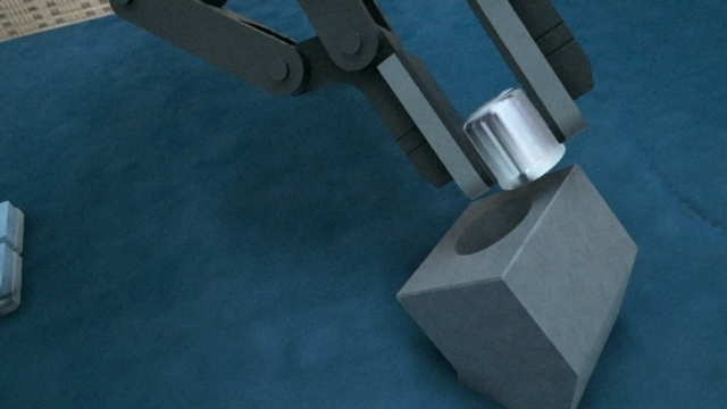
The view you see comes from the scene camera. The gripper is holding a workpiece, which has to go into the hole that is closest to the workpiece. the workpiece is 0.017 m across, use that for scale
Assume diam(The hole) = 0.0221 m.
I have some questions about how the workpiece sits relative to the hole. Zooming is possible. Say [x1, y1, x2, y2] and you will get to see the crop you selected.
[387, 10, 727, 350]
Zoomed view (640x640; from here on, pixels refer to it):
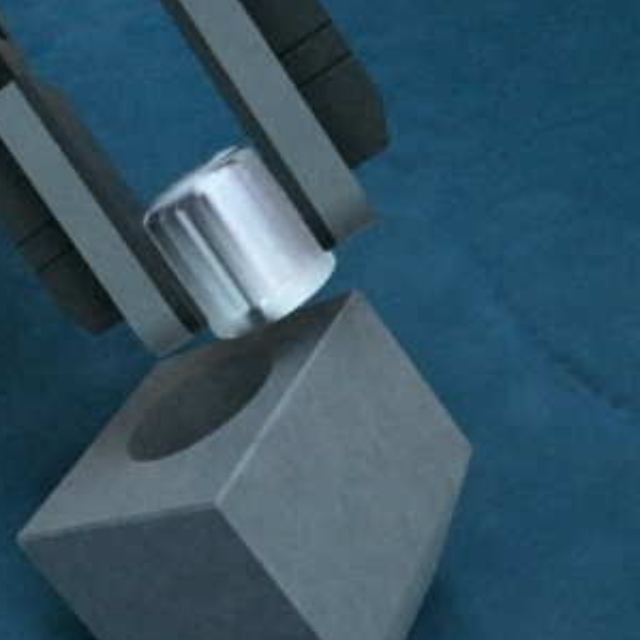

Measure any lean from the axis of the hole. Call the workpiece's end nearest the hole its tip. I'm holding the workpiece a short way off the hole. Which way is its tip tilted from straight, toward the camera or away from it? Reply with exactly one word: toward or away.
away

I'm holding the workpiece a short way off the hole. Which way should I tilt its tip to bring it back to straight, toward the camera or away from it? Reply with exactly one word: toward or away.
toward

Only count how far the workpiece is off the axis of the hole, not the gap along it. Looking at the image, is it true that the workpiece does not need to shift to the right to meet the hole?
Yes
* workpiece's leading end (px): (272, 295)
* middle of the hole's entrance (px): (197, 404)
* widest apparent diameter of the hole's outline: 174 px
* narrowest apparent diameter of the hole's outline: 58 px
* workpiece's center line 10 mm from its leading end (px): (228, 232)
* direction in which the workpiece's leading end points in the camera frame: [0.62, 0.76, 0.19]
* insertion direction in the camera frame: [0.63, 0.77, 0.15]
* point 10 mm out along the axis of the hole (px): (151, 344)
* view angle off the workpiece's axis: 71°
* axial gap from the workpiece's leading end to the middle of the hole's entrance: 5.6 mm
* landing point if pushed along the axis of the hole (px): (298, 329)
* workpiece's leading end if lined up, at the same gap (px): (172, 371)
